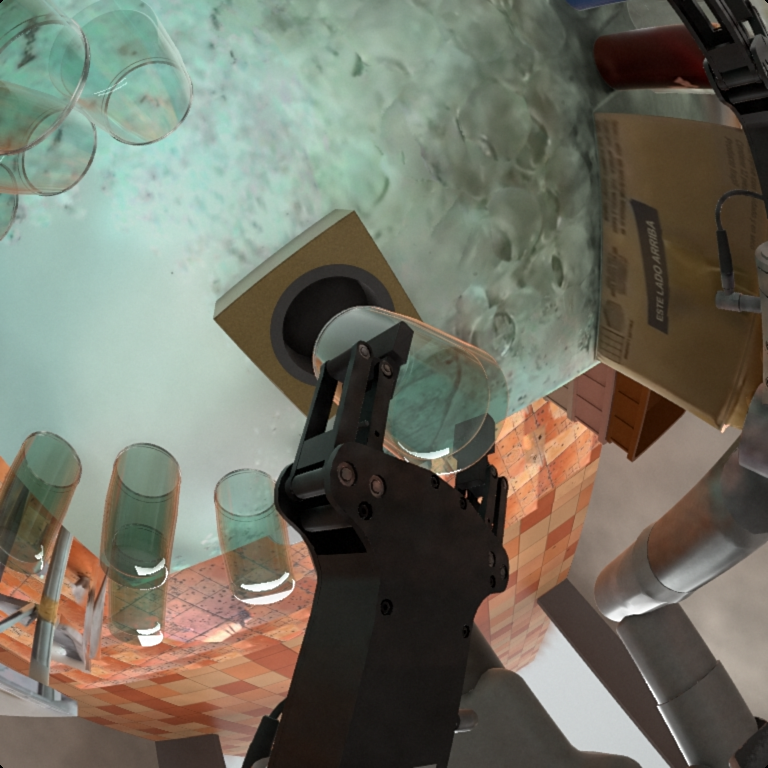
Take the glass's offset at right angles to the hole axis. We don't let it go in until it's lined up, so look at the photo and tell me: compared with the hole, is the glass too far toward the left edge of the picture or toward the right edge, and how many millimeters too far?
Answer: Toward the right edge, 10.9 mm

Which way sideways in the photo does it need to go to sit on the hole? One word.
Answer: left

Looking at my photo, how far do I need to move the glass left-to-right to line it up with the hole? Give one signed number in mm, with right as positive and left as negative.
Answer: -10.9 mm

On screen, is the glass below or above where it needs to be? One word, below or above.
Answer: below

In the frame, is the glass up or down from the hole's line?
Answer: It's down from the line in the frame.

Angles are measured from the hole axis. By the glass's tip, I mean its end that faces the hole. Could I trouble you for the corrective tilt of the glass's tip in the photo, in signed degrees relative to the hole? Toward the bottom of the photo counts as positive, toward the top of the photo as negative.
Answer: -11°

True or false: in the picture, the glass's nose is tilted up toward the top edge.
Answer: False
